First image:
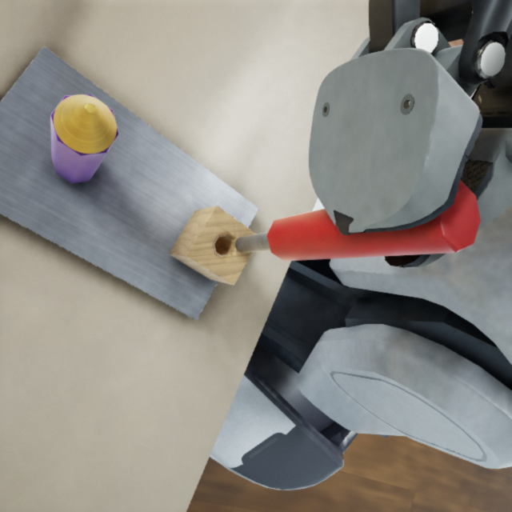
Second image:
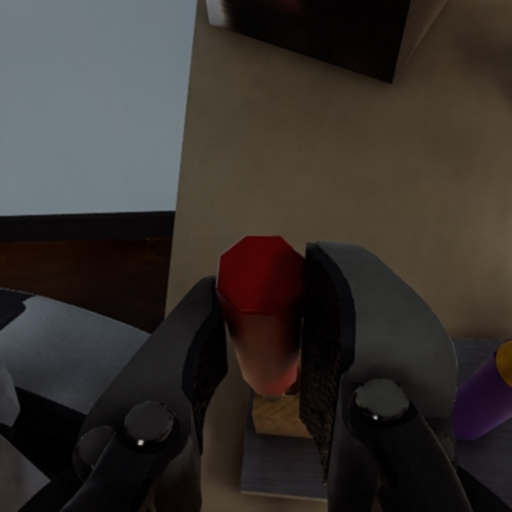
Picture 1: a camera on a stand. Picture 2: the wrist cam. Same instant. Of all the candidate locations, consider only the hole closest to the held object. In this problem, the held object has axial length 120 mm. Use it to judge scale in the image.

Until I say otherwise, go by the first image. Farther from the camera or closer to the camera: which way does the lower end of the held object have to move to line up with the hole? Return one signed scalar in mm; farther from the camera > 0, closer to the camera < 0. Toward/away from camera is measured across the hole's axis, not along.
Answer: -8.9
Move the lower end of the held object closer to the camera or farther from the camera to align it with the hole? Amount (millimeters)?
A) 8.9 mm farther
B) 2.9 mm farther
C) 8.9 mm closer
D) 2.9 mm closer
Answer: C
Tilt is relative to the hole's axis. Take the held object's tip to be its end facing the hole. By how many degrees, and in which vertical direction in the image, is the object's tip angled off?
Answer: 4° down
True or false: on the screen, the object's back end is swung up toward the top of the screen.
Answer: True
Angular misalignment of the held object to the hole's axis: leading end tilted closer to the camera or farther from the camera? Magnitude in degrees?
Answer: closer, 2 degrees
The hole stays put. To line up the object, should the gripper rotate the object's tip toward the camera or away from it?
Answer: Rotate the tip 2° away from the camera.
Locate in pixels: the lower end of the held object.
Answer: (241, 244)
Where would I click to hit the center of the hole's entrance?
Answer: (225, 246)
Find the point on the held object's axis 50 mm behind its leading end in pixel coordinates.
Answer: (298, 237)
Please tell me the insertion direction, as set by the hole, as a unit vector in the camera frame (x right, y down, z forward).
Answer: [-0.47, -0.03, 0.88]
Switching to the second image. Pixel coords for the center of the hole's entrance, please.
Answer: (290, 382)
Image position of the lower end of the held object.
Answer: (272, 392)
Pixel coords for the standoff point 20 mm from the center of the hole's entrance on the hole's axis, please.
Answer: (291, 366)
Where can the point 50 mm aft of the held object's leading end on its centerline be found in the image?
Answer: (269, 361)
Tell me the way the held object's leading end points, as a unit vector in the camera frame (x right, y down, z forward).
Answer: [0.05, 0.45, 0.89]
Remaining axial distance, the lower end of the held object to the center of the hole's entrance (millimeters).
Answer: 0.6 mm
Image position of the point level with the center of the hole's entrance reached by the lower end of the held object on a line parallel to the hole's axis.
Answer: (272, 392)
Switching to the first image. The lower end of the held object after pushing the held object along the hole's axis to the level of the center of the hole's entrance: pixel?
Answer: (241, 244)
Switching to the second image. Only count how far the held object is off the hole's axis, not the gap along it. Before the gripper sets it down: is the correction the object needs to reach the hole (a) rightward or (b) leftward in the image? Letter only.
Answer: a
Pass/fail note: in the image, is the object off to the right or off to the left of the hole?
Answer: Off to the left
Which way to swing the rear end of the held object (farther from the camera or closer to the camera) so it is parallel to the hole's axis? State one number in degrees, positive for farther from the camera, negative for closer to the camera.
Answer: 5
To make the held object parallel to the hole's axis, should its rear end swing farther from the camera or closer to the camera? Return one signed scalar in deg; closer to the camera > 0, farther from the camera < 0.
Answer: -5
